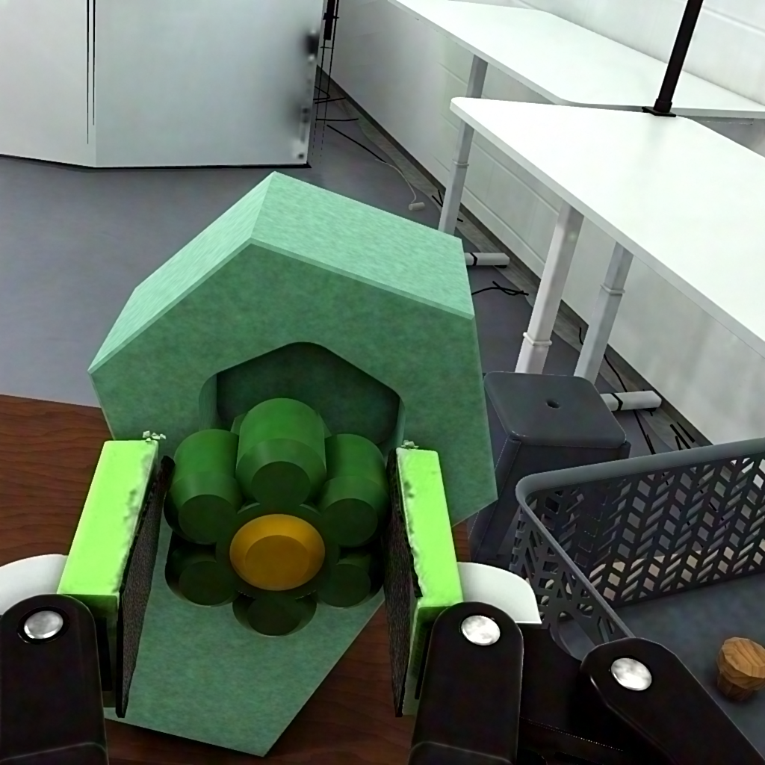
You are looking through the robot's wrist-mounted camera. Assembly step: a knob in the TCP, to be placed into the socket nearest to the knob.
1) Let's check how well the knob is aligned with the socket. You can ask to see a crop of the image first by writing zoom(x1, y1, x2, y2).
zoom(100, 190, 490, 580)
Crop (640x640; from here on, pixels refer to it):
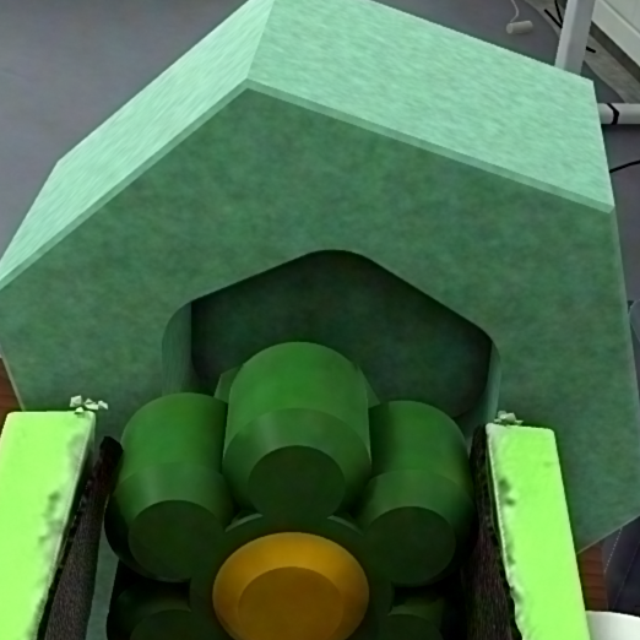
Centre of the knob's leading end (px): [295, 425]
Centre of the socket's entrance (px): [329, 410]
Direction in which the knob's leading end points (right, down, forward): [-0.09, -0.45, 0.89]
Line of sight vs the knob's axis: 31°
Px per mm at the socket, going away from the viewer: 7.0
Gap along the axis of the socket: 3 mm
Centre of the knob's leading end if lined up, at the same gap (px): [327, 423]
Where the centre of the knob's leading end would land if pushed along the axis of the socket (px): [298, 411]
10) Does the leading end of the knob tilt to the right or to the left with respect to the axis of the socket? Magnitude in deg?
5° left
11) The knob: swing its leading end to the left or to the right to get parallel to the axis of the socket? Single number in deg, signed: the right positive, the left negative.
+5
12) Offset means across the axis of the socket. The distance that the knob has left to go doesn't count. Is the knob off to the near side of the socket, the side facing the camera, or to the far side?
far
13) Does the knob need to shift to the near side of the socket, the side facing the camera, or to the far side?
near
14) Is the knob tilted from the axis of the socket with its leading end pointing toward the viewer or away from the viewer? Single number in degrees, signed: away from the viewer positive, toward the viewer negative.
+5
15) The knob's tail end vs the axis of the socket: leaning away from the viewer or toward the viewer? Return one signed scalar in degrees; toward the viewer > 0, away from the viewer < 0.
+5
